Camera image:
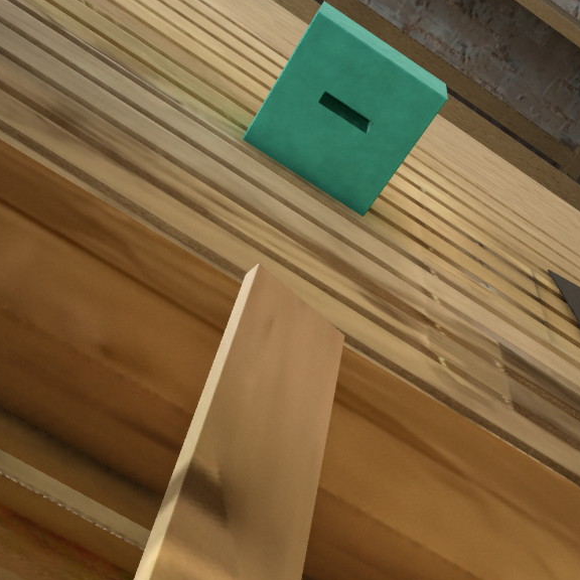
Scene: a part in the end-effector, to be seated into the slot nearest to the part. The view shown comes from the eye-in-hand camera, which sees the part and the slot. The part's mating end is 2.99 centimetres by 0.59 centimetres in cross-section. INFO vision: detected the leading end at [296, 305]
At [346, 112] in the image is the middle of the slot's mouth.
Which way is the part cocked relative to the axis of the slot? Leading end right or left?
Right
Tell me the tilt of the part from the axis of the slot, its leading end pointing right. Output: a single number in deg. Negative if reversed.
2.2
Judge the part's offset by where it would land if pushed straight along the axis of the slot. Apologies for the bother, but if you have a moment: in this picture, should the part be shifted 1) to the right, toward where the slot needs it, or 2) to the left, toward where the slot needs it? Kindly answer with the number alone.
2
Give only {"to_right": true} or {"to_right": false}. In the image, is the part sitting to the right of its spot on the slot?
{"to_right": true}
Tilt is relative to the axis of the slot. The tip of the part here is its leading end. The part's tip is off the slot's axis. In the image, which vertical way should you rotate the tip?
Down
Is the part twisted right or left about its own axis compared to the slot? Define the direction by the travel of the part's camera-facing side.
Right
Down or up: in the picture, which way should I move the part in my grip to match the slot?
down
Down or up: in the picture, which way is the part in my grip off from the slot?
up
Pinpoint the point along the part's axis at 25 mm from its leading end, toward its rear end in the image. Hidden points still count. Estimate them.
[278, 370]
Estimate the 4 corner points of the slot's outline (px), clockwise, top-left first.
[325, 90], [374, 123], [366, 133], [318, 102]
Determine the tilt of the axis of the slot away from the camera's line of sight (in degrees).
15.6
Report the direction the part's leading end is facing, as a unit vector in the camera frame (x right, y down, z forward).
[0.15, -0.62, 0.77]
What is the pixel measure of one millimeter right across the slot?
1.9
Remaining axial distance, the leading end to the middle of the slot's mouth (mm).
251 mm
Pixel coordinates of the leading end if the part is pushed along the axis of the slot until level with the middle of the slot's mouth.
[356, 77]
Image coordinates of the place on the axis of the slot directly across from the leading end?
[277, 365]
